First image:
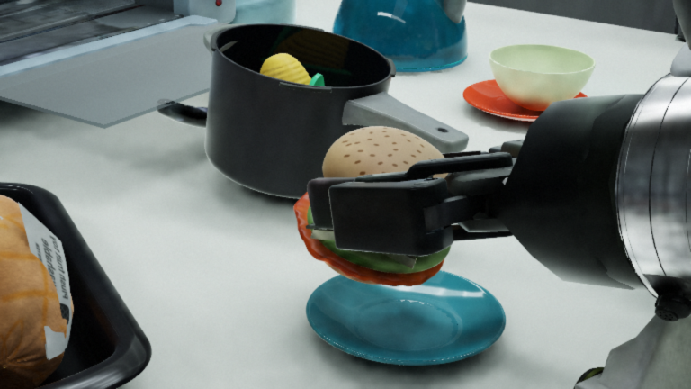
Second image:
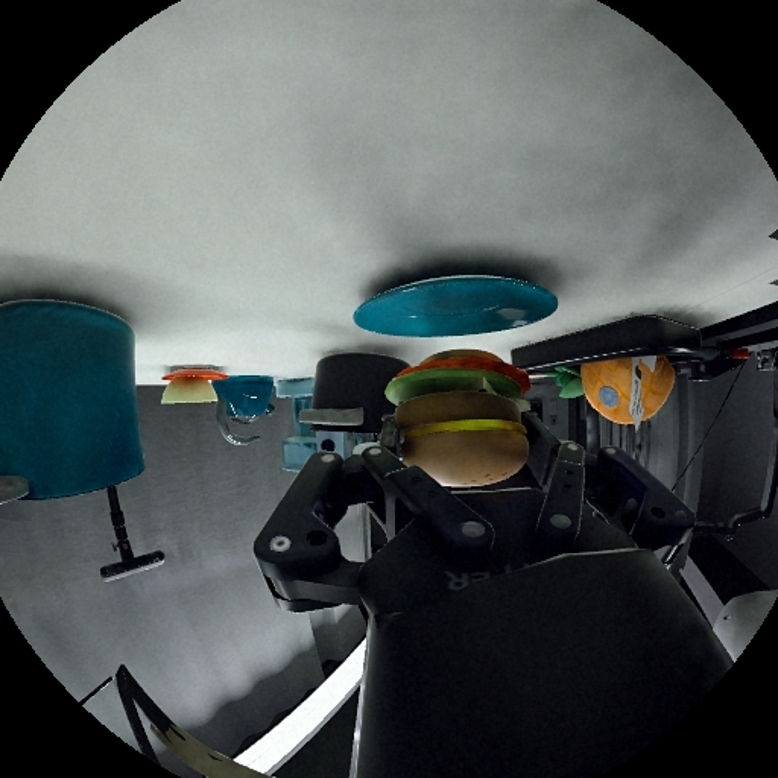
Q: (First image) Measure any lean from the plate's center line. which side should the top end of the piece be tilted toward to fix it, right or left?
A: left

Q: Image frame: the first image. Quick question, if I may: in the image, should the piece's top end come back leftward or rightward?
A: It should come back 15° leftward.

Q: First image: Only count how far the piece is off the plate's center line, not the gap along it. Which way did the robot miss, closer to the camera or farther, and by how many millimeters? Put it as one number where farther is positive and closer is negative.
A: +17.2 mm

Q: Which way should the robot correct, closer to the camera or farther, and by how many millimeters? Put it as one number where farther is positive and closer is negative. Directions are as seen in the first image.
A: -17.2 mm

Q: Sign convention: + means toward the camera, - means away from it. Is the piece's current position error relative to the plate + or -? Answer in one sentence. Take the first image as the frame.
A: The error is -.

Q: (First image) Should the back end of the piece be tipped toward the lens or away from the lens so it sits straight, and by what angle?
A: Away from the lens, 12°

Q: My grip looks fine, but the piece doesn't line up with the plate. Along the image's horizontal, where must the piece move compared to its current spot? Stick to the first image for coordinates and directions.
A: To the right of it.

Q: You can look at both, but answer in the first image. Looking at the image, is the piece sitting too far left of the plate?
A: Yes

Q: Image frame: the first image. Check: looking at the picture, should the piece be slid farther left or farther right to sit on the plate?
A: Farther right
